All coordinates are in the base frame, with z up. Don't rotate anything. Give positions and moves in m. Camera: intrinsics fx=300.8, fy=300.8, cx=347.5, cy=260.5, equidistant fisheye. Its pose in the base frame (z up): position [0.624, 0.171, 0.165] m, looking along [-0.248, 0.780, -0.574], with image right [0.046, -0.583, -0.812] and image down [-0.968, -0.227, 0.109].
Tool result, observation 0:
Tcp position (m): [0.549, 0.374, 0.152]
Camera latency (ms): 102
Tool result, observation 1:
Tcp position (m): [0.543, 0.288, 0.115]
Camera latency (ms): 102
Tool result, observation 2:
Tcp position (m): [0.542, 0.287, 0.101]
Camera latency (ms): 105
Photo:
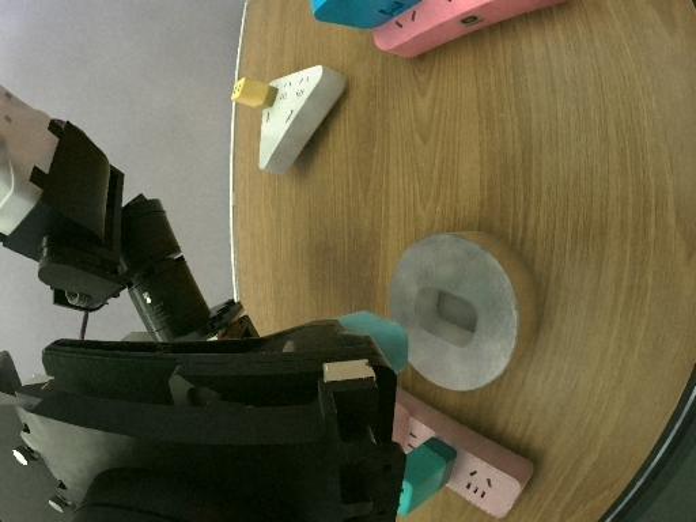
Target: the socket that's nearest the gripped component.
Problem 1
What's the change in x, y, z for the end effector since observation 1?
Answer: [-0.001, -0.001, -0.014]

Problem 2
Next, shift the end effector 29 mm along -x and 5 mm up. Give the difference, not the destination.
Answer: [-0.029, 0.000, 0.005]
